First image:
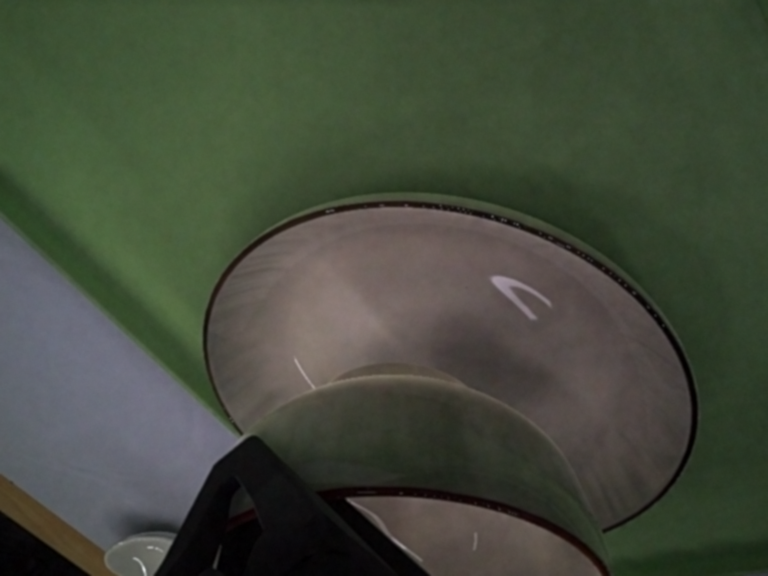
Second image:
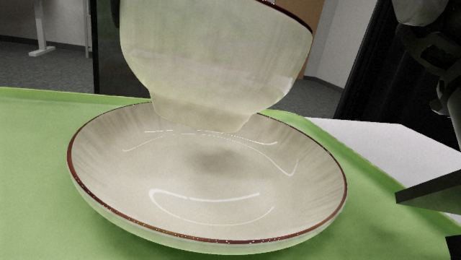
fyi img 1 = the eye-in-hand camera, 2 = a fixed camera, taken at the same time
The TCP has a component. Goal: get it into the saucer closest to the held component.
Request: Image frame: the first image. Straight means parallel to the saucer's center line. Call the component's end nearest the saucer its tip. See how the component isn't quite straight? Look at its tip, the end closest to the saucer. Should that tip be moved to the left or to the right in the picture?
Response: Right
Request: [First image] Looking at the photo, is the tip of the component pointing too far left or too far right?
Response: It's pointing too far left.
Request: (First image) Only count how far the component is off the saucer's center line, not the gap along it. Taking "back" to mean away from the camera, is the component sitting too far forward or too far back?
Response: too far forward
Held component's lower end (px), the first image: [398, 418]
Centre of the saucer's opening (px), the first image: [431, 411]
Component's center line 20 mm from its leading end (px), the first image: [395, 468]
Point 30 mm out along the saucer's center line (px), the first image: [414, 479]
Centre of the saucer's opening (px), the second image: [216, 140]
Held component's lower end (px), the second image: [198, 118]
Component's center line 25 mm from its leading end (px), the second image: [206, 82]
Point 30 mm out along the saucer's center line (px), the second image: [222, 100]
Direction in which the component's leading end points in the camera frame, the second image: [-0.24, 0.95, 0.22]
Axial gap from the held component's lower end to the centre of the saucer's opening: 16.0 mm
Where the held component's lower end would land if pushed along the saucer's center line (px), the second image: [195, 139]
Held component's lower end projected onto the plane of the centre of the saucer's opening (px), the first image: [408, 384]
